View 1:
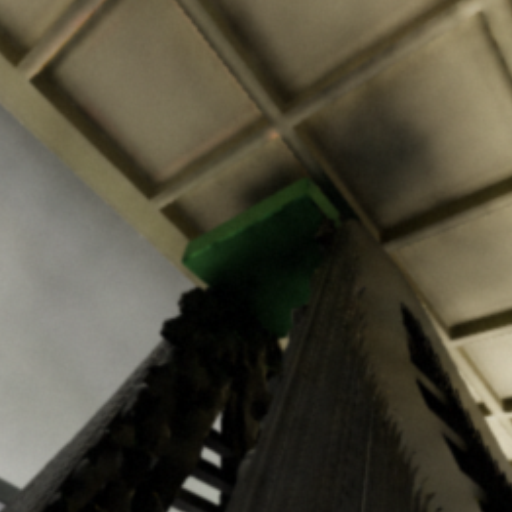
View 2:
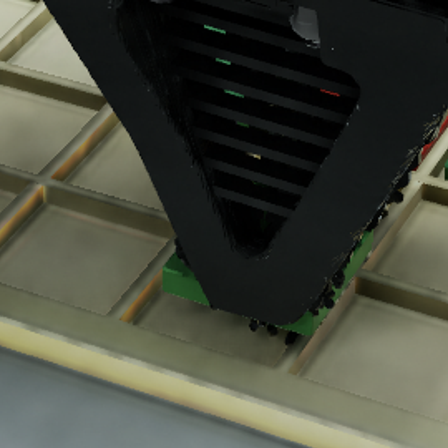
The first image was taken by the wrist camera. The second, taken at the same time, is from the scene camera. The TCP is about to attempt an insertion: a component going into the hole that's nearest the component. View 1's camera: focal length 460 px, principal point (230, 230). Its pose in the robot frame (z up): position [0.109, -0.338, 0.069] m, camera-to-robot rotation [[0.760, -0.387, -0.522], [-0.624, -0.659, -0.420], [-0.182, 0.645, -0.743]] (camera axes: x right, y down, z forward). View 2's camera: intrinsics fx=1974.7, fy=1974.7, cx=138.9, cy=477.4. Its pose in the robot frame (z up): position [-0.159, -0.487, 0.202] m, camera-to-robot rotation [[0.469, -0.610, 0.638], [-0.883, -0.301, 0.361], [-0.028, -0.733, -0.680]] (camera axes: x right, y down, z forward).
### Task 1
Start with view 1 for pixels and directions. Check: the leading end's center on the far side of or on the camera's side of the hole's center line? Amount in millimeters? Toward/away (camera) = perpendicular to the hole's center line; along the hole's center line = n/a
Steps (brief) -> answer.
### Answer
View 1: leading end at (288, 260), hole at (261, 229)
View 2: leading end at (268, 269), hole at (231, 295)
Let g be the gap along the axis, d the offset away from view 1's camera, and s the offset to the right in view 1
s ≈ 5.6 mm
In view 1 it looks 4.2 mm out along the axis: 0.66 g + 0.75 d - 0.04 s = 4.2
In view 2 it looks 4.2 mm out along the axis: 0.79 g - 0.57 d + 0.22 s = 4.2
Solving: g = 4.9 mm, d = 1.6 mm
=> 1.6 mm to the far side
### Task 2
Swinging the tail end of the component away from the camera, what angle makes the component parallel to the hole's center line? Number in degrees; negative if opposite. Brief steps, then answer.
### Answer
If it were straight, the component would be seen about 44° from end-on
It's seen about 45° from end-on
Its tail end leans 45 - 44 = 1° away from the camera, so its leading end points towards the camera
=> -1
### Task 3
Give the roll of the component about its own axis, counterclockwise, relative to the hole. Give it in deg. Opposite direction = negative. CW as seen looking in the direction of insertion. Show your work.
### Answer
Across its leading end, its midline runs from (232, 285) to (354, 229)
Matched to the hole, that would run from (231, 284) to (355, 231)
So it's rolled about 1° counterclockwise
=> 1
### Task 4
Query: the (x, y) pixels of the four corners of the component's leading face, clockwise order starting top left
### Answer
(185, 243), (307, 174), (394, 277), (274, 323)
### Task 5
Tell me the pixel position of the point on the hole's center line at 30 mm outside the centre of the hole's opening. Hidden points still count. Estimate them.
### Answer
(231, 375)
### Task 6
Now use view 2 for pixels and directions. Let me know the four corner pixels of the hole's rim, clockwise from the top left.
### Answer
(194, 229), (344, 272), (272, 368), (116, 320)
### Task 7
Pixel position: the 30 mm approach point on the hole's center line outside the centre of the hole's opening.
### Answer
(232, 138)
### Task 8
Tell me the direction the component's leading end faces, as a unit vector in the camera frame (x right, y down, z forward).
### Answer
[0.00, 0.73, 0.68]
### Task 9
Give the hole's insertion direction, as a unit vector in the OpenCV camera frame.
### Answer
[0.03, 0.73, 0.68]
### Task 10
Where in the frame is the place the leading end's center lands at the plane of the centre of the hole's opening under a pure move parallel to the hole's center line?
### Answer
(267, 294)
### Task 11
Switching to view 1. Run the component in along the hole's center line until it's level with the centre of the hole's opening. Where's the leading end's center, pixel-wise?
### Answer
(290, 241)
